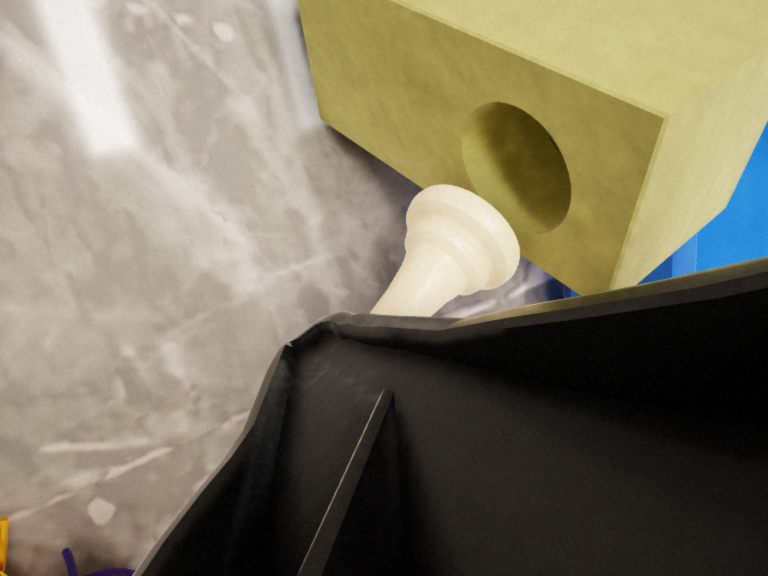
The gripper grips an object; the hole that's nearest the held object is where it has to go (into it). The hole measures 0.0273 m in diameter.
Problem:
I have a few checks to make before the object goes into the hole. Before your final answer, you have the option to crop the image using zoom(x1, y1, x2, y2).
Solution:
zoom(310, 10, 690, 390)
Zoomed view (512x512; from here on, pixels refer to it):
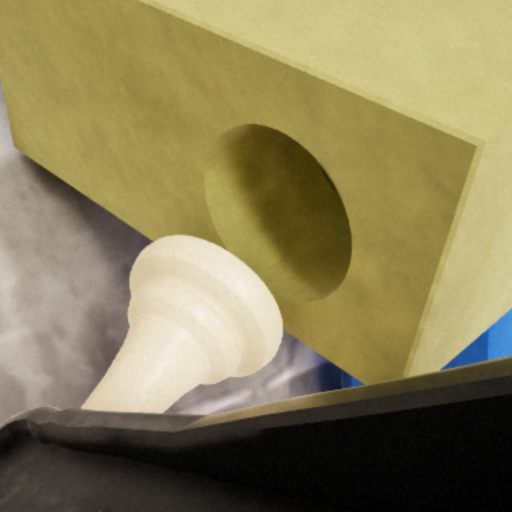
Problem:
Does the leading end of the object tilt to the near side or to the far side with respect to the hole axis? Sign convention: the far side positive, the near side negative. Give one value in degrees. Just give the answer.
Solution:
3
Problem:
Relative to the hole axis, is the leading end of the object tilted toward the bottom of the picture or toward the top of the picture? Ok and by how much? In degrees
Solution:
up, 14°
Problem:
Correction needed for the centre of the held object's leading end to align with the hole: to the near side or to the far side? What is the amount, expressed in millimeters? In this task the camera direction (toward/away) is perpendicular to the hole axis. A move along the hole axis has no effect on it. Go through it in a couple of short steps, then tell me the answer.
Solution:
Leading end at (211, 298), hole at (272, 217)
Gap along the axis ≈ 10.0 mm
Pushed straight in, it lands at (258, 266)
Its miss has a component of 38.7 px to the far side
Scale that way ≈ 4.19 px/mm
Offset = 38.7 / 4.19 = 9.2 mm
Answer: near side, 9.2 mm
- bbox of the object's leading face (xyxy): [144, 232, 285, 358]
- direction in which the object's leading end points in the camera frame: [0.60, -0.69, 0.40]
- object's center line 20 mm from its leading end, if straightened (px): (109, 368)
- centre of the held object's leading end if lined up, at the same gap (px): (222, 250)
